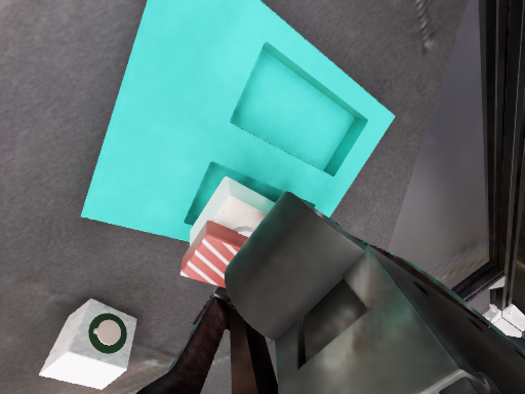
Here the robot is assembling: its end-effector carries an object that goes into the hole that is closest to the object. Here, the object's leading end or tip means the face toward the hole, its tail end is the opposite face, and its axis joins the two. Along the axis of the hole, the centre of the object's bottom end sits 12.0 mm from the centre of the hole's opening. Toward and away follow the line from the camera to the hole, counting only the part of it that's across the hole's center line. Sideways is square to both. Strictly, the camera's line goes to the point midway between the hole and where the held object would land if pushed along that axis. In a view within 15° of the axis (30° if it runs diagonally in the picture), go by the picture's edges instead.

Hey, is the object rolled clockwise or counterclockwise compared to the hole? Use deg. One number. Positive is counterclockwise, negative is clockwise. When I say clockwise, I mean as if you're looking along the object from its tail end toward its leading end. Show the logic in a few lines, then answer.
Across its leading end, its midline runs from (246, 251) to (282, 205)
Matched to the hole, that would run from (248, 252) to (280, 204)
So it's rolled about 6° clockwise
=> -6
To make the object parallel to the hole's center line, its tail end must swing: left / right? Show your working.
Leading end at (263, 229)
10 mm back along its center line: (267, 241)
If it were straight, that would be at (269, 240)
The difference has a component of 2.5 px left
At about 1.92 px/mm, that's 2.5 / 1.92 = 1.3 mm
Its tail end leans asin(1.3 / 10) = 7° that way, so its leading end points right
=> right
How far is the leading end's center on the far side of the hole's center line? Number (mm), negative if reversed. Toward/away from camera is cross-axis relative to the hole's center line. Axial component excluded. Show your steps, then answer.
Leading end at (263, 229), hole at (255, 213)
Gap along the axis ≈ 12.0 mm
Pushed straight in, it lands at (257, 218)
Its miss has a component of 6.0 px away from the camera
Scale that way ≈ 1.37 px/mm
Offset = 6.0 / 1.37 = 4.4 mm
=> +4.4
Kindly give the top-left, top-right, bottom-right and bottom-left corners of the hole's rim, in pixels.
(211, 160), (316, 204), (287, 250), (182, 222)
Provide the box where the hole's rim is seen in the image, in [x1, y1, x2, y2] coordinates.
[182, 160, 316, 250]
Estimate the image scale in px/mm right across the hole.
1.7
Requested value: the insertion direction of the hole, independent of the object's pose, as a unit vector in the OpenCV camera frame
[-0.30, -0.42, 0.86]
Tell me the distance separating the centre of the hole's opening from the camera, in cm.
13.3 cm
